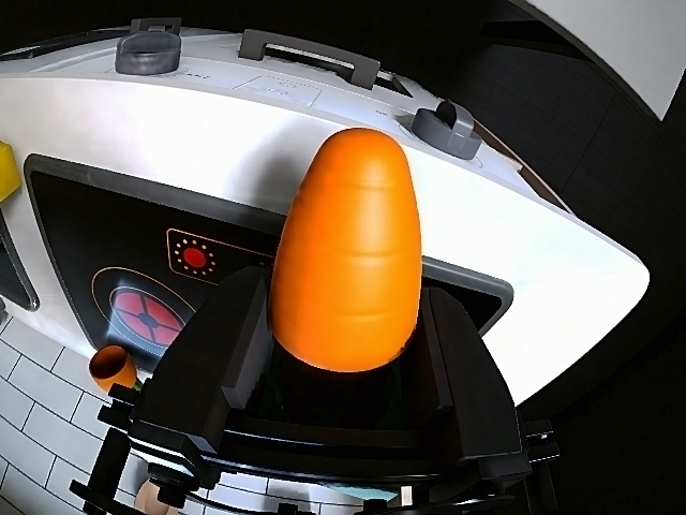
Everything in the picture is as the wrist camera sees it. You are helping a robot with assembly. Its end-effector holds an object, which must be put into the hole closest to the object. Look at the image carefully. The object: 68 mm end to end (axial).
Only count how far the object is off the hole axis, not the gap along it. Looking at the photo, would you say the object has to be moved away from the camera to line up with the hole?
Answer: No

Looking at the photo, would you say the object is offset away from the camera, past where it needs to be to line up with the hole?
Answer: Yes

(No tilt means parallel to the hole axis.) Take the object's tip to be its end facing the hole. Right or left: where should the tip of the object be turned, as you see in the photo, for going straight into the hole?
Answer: right

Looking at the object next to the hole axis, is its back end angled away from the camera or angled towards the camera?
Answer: Away
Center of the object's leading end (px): [335, 365]
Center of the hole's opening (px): [334, 378]
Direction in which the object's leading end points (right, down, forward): [-0.10, 0.84, 0.53]
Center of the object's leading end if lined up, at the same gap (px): [334, 372]
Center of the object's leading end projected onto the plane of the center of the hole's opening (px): [335, 371]
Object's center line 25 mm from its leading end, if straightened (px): [336, 313]
